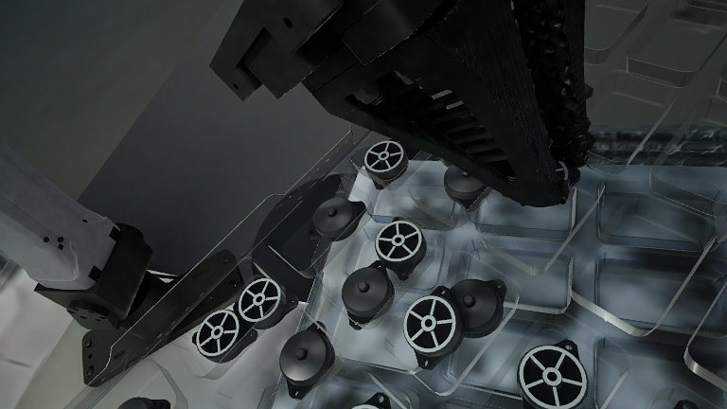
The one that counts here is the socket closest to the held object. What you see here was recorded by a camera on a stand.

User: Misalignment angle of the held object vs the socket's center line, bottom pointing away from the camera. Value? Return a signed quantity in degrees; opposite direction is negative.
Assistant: 0
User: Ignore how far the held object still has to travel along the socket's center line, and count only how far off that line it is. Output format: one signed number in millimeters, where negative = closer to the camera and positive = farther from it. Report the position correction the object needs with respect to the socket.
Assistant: -8
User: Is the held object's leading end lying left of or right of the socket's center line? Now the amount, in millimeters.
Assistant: 1 mm left
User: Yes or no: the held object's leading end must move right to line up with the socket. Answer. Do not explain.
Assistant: yes
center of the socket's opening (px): [540, 206]
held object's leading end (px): [539, 184]
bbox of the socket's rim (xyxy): [471, 150, 612, 272]
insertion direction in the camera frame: [0.29, 0.56, 0.78]
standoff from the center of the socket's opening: 1 mm
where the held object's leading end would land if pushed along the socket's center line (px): [539, 186]
